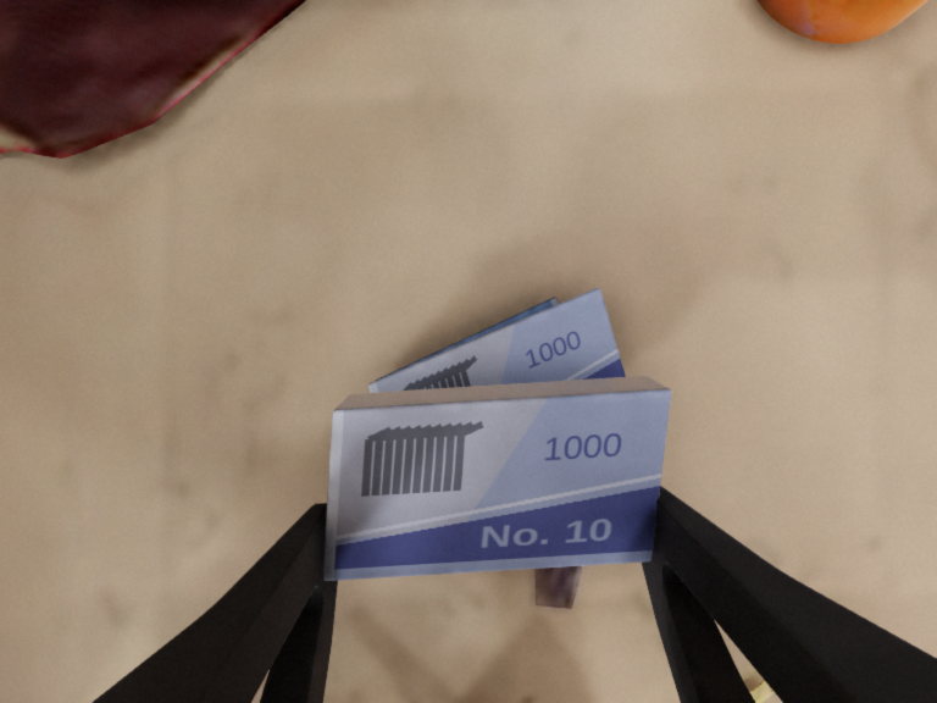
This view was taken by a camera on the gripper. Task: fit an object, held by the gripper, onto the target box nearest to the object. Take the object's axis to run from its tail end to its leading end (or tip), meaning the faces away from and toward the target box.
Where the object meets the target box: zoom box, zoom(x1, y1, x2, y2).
zoom(260, 80, 780, 600)
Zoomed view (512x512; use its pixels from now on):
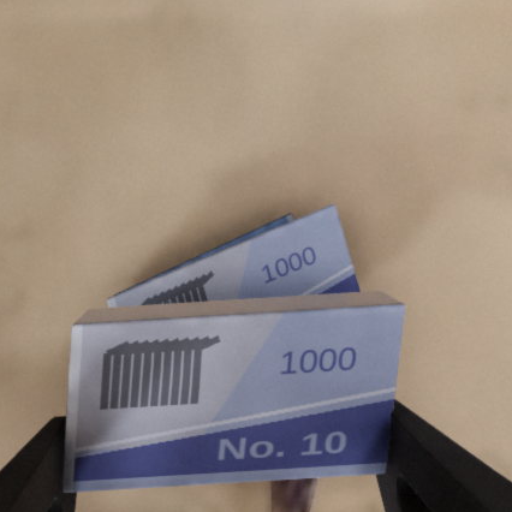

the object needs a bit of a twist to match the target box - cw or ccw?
ccw

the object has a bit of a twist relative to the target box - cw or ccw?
cw

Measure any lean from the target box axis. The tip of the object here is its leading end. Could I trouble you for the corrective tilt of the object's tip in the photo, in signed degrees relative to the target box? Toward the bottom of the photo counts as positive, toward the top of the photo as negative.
+9°

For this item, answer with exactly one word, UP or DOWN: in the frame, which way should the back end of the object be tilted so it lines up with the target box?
UP

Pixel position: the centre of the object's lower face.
[226, 376]

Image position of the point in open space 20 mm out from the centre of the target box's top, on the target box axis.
[240, 323]

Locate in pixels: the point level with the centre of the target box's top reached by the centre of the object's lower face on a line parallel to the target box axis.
[224, 360]

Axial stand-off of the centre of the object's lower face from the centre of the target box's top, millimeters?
Unclear from nearly end-on: roughly 16 to 30 mm. A look from the side would help.

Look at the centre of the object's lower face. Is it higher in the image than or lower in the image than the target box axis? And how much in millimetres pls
Lower, 10.9 mm

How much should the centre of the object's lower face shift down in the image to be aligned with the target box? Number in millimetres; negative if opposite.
-10.9

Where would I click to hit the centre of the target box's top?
[236, 316]

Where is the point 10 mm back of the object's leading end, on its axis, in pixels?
[229, 394]

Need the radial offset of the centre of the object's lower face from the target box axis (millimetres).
11.2 mm
